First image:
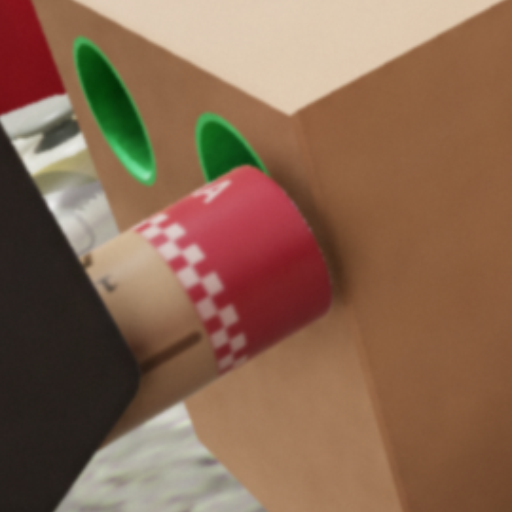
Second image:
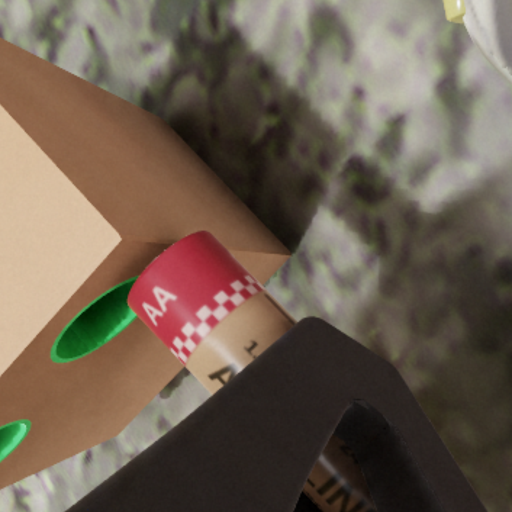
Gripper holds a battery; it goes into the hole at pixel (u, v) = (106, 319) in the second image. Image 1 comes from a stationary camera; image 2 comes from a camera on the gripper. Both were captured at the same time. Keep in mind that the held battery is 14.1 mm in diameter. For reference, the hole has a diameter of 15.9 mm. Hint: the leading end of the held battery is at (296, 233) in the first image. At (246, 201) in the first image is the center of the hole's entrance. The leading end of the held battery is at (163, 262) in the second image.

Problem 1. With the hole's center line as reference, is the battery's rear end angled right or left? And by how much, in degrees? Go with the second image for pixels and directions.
Right, 1 degree
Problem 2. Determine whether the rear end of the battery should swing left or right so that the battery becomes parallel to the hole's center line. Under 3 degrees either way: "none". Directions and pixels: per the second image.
none
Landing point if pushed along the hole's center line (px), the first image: (310, 225)
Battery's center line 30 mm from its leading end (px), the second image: (324, 429)
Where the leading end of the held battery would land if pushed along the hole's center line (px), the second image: (156, 254)
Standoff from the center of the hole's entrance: 1.4 mm
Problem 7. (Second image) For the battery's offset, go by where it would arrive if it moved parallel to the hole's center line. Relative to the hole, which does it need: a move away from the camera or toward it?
away
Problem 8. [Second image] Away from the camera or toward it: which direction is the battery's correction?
Away from the camera.
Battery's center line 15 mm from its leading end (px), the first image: (141, 323)
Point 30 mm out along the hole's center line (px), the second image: (252, 482)
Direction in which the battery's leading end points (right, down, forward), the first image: [0.86, -0.50, 0.12]
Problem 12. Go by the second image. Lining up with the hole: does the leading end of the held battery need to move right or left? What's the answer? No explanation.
Left
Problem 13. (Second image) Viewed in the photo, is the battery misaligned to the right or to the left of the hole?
Right
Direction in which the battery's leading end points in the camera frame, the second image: [-0.70, -0.71, 0.10]
